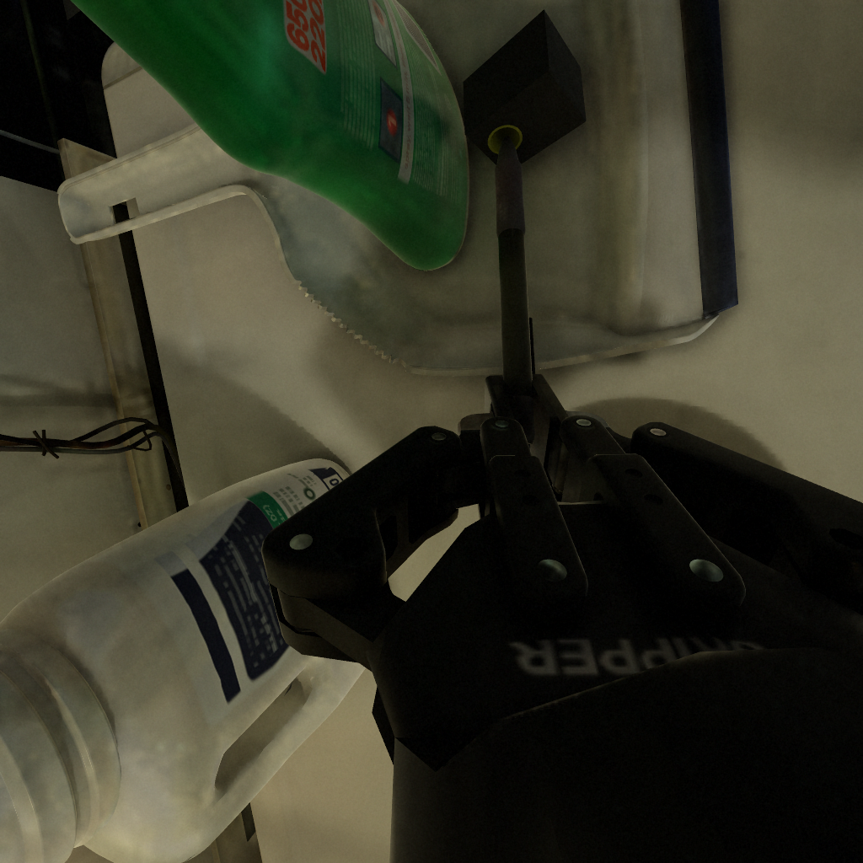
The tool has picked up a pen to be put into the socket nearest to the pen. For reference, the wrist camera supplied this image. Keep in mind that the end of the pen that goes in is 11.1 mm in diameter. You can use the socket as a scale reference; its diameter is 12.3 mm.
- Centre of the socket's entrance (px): (504, 140)
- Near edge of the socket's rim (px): (504, 127)
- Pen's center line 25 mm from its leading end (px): (508, 188)
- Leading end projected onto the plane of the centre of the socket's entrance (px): (506, 135)

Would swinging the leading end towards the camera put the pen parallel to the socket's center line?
Yes
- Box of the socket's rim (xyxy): [490, 127, 519, 152]
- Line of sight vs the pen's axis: 42°
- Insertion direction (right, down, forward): [-0.01, -0.97, 0.23]
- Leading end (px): (506, 138)

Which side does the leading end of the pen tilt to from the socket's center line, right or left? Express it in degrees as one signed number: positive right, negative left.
1

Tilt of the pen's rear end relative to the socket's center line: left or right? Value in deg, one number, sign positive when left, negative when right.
1

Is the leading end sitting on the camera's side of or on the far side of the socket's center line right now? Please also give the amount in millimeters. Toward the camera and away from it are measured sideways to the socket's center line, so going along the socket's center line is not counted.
2.4 mm to the camera's side

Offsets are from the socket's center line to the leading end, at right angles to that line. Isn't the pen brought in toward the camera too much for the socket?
Yes
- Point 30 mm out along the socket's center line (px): (508, 201)
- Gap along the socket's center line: 1.8 mm

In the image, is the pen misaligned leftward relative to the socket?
No

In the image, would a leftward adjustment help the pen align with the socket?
Yes
